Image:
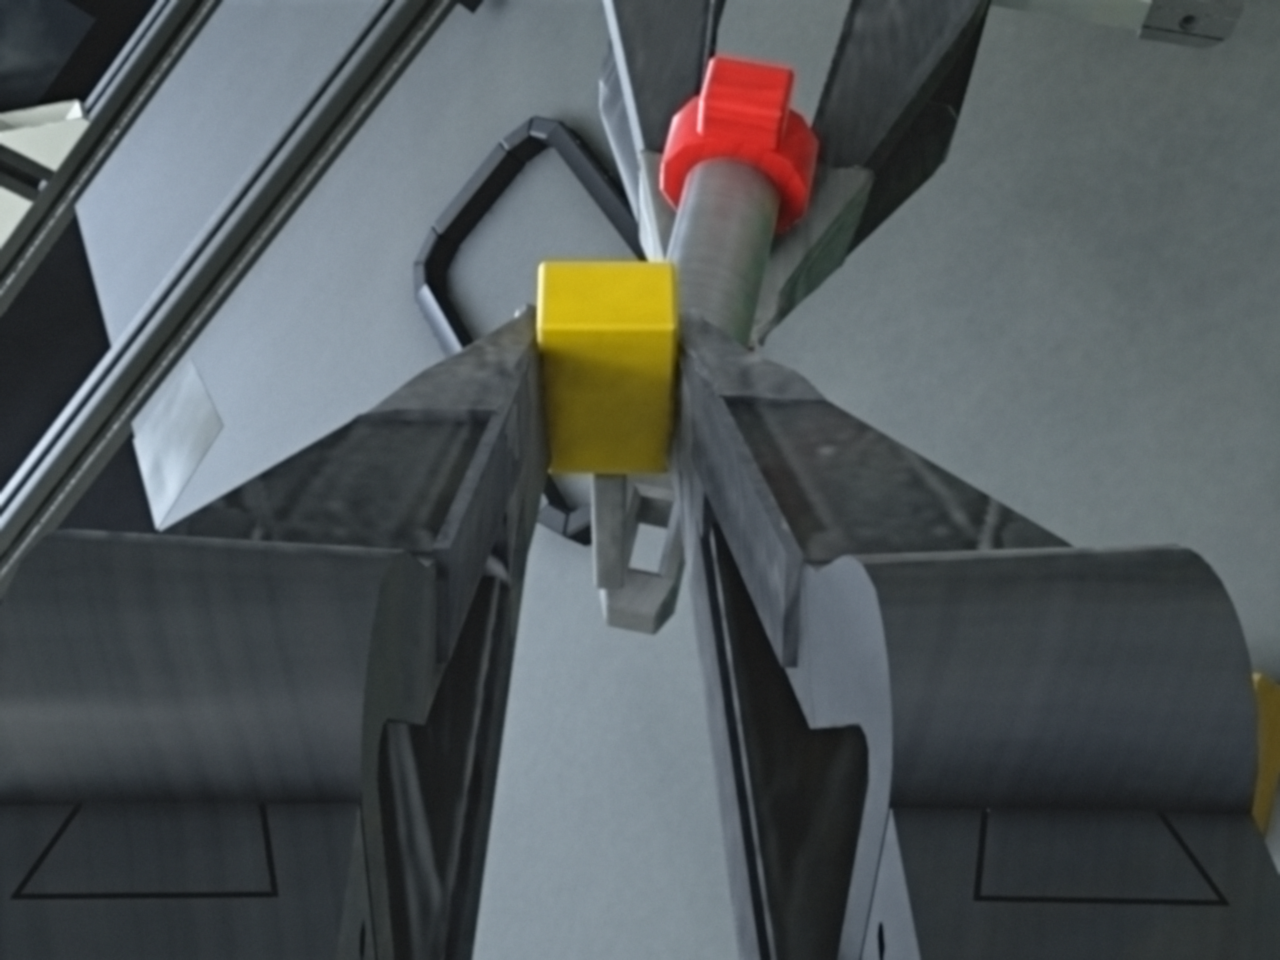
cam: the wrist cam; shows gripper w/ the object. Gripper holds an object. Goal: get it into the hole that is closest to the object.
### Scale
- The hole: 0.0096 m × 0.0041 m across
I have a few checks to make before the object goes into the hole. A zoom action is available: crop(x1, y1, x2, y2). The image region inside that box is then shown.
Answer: crop(400, 280, 800, 680)
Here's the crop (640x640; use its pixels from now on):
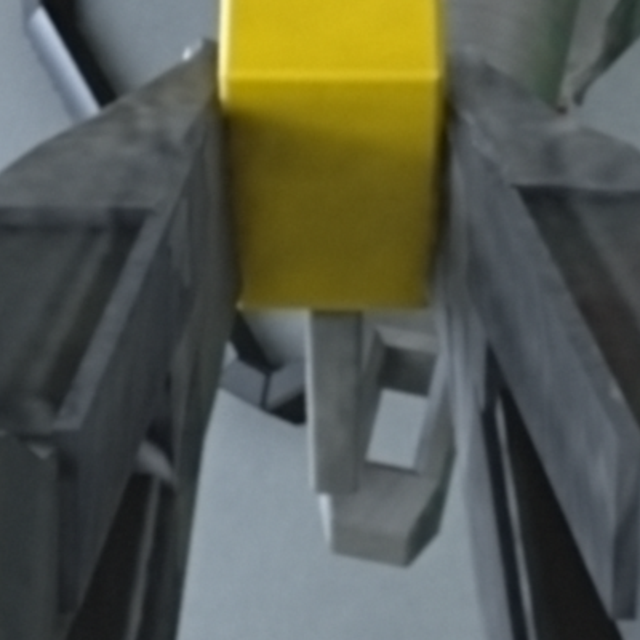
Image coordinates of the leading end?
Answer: (336, 473)
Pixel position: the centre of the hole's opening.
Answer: (398, 399)
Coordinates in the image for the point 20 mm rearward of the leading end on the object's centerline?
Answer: (335, 312)
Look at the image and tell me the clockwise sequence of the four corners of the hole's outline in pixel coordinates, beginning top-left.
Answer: (382, 334), (443, 346), (415, 467), (352, 454)
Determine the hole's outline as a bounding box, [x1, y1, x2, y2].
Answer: [352, 334, 443, 467]
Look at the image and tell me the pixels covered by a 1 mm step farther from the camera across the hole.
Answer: 12.3
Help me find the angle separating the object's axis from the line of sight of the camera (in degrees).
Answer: 31
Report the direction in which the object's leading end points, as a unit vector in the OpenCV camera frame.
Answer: [-0.01, 0.56, 0.83]
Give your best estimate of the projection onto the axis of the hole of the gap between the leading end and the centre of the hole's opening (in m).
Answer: 0.0016
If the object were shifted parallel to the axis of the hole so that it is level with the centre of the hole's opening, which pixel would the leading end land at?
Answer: (336, 483)
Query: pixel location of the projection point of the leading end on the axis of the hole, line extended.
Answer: (399, 389)
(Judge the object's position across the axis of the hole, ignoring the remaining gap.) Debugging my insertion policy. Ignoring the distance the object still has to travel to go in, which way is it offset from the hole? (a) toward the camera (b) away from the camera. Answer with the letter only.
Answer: a
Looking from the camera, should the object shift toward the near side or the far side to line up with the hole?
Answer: Far side
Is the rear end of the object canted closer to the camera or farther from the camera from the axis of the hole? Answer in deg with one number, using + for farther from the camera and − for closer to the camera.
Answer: 5
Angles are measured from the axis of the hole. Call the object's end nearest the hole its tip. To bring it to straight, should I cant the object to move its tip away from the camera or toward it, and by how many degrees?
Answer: Tip away from the camera, 5°
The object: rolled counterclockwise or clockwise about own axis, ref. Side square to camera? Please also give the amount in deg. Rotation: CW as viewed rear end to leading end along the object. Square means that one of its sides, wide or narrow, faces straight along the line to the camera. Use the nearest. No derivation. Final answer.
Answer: 1 deg clockwise
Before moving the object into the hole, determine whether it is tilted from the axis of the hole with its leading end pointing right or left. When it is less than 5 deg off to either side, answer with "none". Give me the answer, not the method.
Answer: none
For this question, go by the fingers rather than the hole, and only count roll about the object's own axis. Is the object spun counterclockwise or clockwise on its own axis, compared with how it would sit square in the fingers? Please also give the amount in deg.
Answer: 0 deg
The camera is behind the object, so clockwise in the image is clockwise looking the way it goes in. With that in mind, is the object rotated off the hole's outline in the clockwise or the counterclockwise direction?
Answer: It's rotated off in the counterclockwise direction.
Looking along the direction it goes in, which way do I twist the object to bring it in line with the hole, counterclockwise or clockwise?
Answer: Twist it 13° clockwise.
